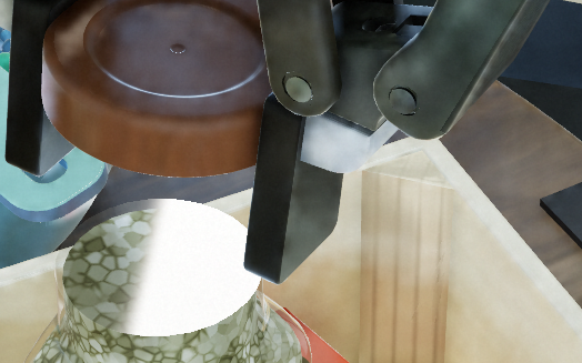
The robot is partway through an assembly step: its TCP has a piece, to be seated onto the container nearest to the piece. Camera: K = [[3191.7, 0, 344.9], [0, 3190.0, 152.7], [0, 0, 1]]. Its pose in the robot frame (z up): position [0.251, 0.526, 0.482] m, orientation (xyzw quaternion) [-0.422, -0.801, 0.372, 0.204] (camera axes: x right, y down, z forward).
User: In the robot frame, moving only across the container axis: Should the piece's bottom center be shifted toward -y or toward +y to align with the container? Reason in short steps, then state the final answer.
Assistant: Move to the right ≈ -3.6 mm, along [-0.61, 0.79, 0.00]
Move away from the viewer ≈ -1.9 mm, along [-0.79, -0.61, 0.00]
y: -3.6 × 0.79 + -1.9 × -0.61 = -1.7 mm
Answer: -y

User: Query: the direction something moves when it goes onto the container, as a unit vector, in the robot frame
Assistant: [0.00, 0.00, -1.00]

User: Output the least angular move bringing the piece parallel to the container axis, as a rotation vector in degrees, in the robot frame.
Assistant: [2, 5, 0]

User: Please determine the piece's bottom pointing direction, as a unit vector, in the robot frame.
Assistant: [0.09, -0.03, -1.00]

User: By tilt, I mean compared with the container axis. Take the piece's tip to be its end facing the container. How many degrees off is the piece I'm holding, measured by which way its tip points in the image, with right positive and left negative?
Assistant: -5°

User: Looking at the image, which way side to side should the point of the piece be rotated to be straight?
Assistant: Right

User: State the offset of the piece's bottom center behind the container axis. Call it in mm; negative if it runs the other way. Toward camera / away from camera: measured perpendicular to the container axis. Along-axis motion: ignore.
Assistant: 1.9

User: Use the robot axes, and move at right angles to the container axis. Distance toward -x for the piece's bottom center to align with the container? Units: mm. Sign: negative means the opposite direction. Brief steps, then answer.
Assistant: Move to the right ≈ -3.6 mm, along [-0.61, 0.79, 0.00]
Move away from the viewer ≈ -1.9 mm, along [-0.79, -0.61, 0.00]
x: -3.6 × -0.61 + -1.9 × -0.79 = 3.7 mm
Answer: -3.7

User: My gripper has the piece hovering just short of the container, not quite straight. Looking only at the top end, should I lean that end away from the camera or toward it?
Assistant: Toward the camera.

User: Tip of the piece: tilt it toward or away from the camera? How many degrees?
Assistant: Away, 3°

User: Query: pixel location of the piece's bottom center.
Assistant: (174, 100)

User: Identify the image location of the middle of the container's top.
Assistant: (158, 265)

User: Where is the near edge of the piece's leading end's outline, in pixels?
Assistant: (177, 180)

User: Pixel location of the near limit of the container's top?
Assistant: (160, 336)

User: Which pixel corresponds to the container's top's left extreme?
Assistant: (53, 268)

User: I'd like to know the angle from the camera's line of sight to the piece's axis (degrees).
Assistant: 54 deg

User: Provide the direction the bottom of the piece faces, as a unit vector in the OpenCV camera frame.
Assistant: [-0.09, 0.80, 0.59]

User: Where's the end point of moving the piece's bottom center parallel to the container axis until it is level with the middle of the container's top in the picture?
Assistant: (178, 257)

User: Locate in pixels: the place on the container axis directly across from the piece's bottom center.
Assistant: (153, 107)
